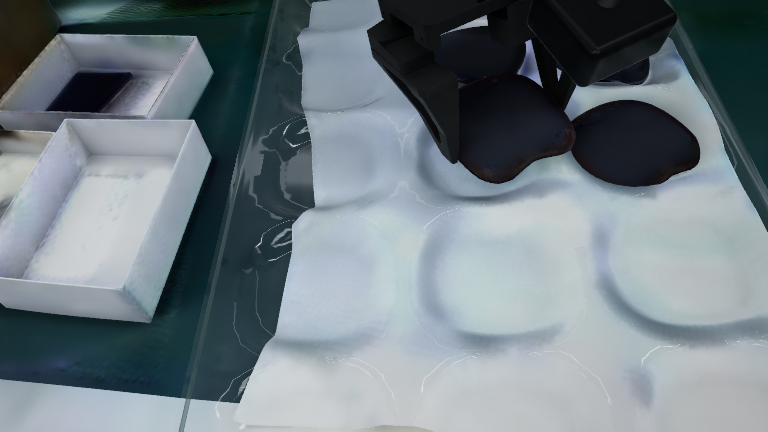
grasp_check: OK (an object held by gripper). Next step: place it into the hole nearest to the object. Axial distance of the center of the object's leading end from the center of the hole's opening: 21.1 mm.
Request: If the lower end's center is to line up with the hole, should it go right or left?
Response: left

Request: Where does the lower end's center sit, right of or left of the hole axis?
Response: right

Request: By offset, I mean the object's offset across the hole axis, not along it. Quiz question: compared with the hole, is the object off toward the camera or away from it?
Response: Toward it

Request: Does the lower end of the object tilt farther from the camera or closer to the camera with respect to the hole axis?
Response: farther

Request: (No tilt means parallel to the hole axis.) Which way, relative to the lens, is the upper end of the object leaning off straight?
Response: Toward the lens
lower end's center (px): (504, 126)
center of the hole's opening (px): (473, 148)
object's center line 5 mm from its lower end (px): (505, 121)
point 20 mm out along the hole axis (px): (472, 126)
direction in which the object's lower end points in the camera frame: [0.05, 0.51, 0.86]
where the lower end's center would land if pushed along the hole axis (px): (503, 150)
